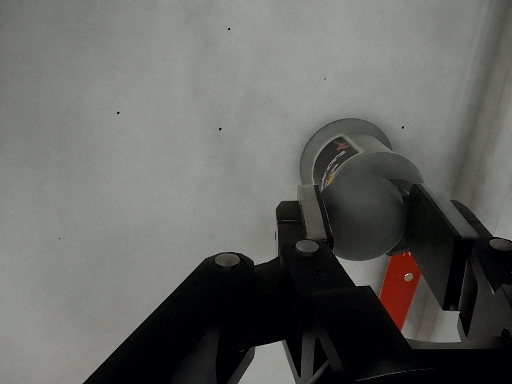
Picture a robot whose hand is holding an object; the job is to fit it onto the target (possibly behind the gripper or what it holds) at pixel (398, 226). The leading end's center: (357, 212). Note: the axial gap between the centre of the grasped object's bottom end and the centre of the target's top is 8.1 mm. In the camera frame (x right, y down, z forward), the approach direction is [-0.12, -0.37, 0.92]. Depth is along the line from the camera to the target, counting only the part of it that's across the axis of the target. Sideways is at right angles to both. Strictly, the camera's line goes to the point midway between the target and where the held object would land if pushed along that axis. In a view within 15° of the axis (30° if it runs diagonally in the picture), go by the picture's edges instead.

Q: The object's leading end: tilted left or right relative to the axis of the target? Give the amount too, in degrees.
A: 11 degrees right

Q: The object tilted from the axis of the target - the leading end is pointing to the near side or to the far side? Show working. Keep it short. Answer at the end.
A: Leading end at (357, 212)
10 mm back along its center line: (363, 230)
If it were straight, that would be at (367, 225)
The difference has a component of 2.2 px to the far side
At about 2.79 px/mm, that's 2.2 / 2.79 = 0.8 mm
Its tail end leans asin(0.8 / 10) = 5° that way, so its leading end points to the near side
Answer: Near side

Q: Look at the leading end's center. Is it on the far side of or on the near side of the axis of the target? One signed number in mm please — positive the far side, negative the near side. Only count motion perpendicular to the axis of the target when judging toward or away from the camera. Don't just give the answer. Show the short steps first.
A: Leading end at (357, 212), target at (398, 226)
Gap along the axis ≈ 8.1 mm
Pushed straight on, it lands at (350, 202)
Its miss has a component of 47.7 px to the near side
Scale that way ≈ 2.51 px/mm
Offset = 47.7 / 2.51 = 19.0 mm
Answer: -19.0

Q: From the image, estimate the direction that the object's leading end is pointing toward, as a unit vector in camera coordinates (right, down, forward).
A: [-0.02, -0.54, 0.84]

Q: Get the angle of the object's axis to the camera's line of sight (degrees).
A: 36

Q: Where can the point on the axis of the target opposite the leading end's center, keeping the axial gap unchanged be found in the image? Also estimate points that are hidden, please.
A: (407, 236)

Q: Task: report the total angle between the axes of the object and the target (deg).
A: 12
